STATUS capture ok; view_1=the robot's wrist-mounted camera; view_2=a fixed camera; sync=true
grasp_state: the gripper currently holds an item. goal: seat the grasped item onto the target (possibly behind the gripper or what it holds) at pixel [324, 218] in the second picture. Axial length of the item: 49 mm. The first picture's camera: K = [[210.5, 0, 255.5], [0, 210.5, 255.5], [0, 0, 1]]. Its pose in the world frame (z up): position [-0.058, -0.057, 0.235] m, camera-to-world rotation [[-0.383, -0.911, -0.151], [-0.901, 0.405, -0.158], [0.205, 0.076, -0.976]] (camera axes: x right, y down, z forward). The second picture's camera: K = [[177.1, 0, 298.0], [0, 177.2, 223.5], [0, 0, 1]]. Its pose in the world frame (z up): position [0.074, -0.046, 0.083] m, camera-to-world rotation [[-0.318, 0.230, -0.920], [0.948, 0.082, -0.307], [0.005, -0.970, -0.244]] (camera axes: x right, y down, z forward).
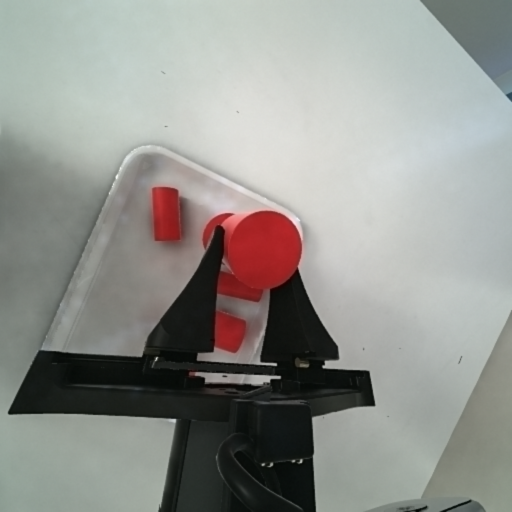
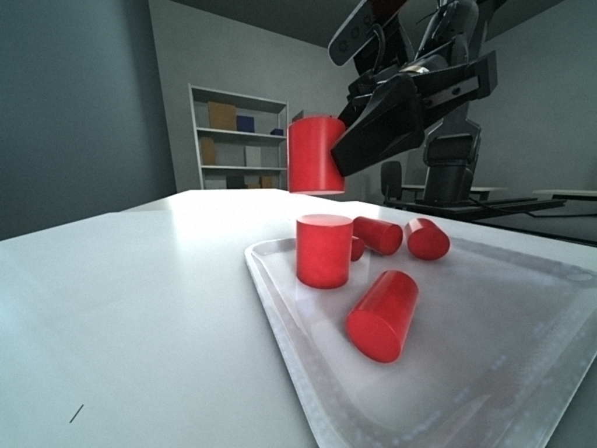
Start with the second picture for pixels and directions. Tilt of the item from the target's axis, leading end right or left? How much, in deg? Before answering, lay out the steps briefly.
Leading end at [316, 193]
30 mm back along its center line: [316, 155]
If it were straight, that would be at [317, 153]
The difference has a component of 1.5 px left
At about 1.28 px/mm, that's 1.5 / 1.28 = 1.2 mm
Its rear end leans asin(1.2 / 30) = 2° that way, so its leading end points right
=> 2 degrees right
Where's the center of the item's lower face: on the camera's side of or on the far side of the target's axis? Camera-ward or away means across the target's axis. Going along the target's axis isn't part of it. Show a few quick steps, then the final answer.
Leading end at [316, 193], target at [324, 218]
Gap along the axis ≈ 19.6 mm
Pushed straight on, it lands at [315, 216]
Its miss has a component of 1.9 px away from the camera
Scale that way ≈ 0.25 px/mm
Offset = 1.9 / 0.25 = 7.6 mm
=> Far side
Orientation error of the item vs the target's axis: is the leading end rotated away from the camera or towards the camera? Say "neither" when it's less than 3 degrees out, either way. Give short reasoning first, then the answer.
If it were straight, the item would be seen about 86° from end-on
It's seen about 94° from end-on
Its rear end leans 94 - 86 = 8° away from the camera, so its leading end points towards the camera
=> Towards
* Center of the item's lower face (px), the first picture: [244, 242]
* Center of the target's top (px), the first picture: [229, 239]
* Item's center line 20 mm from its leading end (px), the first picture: [251, 245]
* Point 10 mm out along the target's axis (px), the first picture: [230, 239]
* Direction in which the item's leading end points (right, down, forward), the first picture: [-0.31, -0.16, 0.94]
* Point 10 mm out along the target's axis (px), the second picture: [324, 206]
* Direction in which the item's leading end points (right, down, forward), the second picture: [0.02, 0.99, 0.10]
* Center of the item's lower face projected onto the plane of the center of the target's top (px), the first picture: [241, 242]
